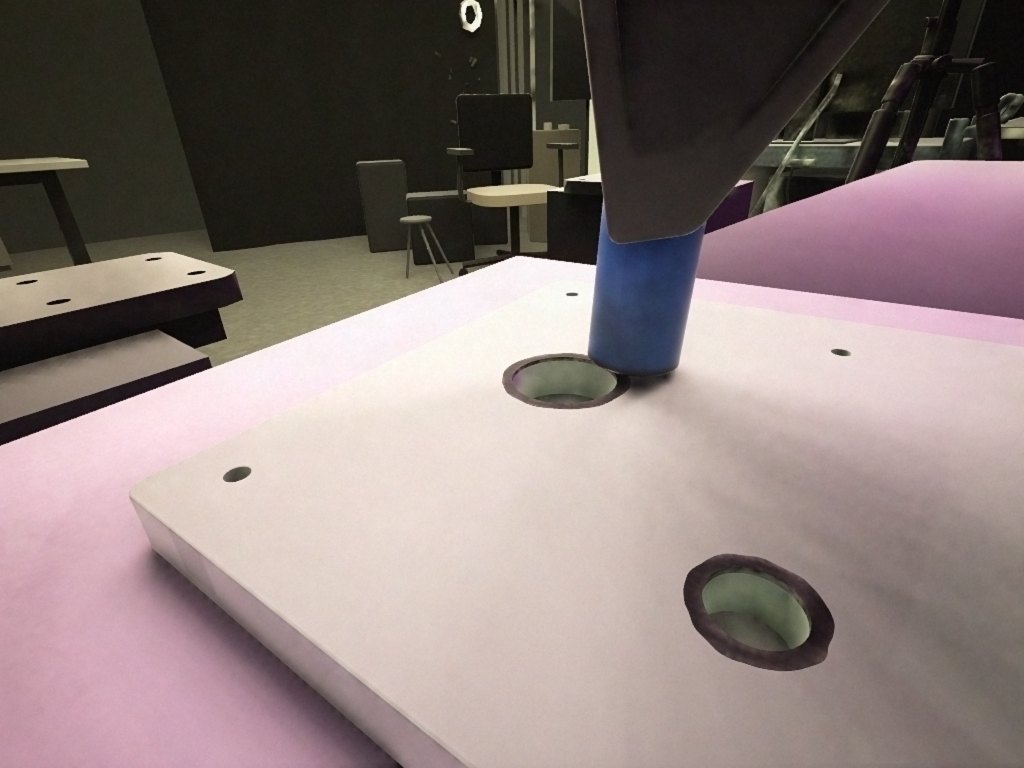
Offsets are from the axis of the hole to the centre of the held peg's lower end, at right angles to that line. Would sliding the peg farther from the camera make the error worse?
Yes

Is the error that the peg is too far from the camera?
Yes

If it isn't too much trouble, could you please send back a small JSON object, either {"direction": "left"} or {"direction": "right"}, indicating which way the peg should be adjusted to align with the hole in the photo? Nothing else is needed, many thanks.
{"direction": "left"}

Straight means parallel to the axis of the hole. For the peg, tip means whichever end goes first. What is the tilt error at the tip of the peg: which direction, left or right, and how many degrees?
Left, 3.5°
